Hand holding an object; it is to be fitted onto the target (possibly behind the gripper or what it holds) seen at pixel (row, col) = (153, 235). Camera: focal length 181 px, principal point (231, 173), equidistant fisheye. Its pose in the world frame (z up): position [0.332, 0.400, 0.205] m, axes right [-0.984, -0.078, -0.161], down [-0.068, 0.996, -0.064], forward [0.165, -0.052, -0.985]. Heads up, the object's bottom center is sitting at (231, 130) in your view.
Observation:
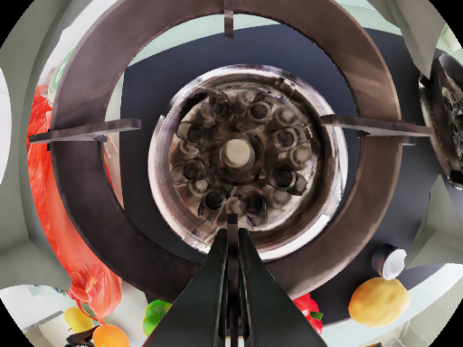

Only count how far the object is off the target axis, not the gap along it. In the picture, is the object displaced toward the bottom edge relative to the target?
No
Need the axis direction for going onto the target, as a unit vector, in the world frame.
[0.00, 0.00, -1.00]
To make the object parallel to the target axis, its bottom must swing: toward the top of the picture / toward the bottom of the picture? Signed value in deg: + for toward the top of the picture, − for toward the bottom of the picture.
-9
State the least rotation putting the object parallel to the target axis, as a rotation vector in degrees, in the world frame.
[8, 10, 0]
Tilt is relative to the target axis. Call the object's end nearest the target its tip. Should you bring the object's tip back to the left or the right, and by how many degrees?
The right, 9°
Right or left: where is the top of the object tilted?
right
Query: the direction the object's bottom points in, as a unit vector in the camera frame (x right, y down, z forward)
[0.00, -0.09, 1.00]
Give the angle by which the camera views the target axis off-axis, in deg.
13°
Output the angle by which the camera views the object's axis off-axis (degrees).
8°
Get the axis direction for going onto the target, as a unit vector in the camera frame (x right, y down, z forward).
[0.16, 0.06, 0.98]
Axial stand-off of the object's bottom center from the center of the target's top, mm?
Unclear when looking along the axis: about 25 to 42 mm. A look from the side would help.
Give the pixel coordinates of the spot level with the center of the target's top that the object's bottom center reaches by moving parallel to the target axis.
(238, 143)
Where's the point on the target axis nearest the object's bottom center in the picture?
(227, 143)
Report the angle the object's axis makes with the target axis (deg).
13°
